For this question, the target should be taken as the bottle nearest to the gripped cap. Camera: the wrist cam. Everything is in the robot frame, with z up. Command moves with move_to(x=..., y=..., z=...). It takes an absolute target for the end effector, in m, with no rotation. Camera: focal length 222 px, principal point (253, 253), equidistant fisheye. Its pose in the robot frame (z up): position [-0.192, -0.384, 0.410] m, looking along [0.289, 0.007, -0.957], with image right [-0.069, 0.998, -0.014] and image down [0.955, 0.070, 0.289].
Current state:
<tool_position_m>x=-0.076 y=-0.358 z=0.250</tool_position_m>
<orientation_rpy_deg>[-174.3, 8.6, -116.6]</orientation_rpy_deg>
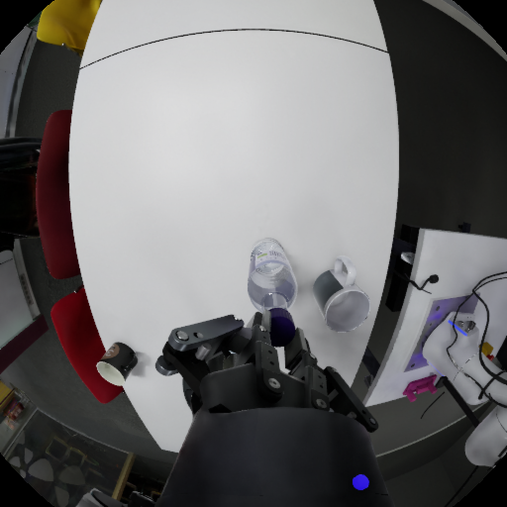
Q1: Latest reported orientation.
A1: [-174.3, 8.6, -116.6]
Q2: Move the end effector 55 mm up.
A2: move_to(x=-0.076, y=-0.358, z=0.305)
